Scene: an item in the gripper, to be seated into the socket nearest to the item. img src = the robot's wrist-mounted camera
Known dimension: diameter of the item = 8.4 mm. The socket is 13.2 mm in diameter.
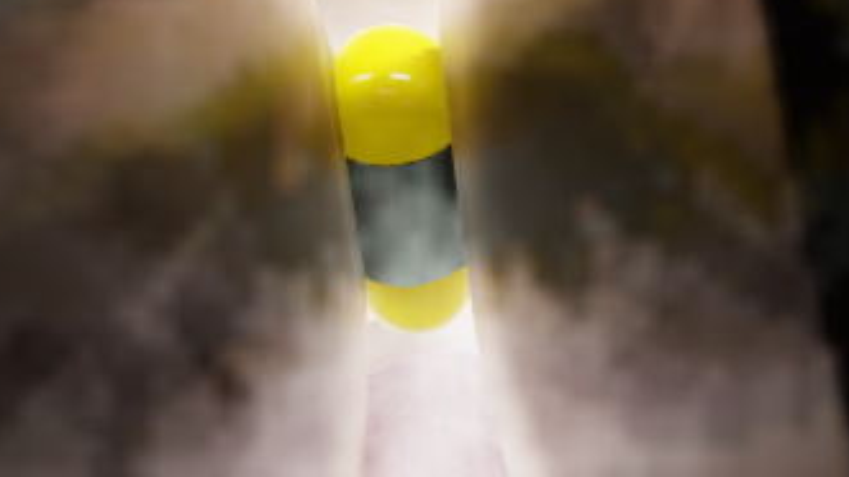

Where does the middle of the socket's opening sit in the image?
(439, 422)
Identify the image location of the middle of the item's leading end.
(422, 318)
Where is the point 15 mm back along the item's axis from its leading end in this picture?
(396, 130)
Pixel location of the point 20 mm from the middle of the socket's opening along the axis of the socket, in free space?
(409, 178)
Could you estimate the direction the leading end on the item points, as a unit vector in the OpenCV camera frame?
[0.11, 0.86, 0.49]
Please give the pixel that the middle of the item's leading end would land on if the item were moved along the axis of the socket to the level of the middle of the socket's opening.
(430, 386)
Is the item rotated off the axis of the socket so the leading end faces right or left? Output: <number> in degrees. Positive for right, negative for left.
1
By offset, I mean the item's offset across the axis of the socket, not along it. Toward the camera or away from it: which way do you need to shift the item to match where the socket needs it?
Toward
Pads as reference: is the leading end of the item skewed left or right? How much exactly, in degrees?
0°
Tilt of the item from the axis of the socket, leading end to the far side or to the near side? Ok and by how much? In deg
1° to the near side
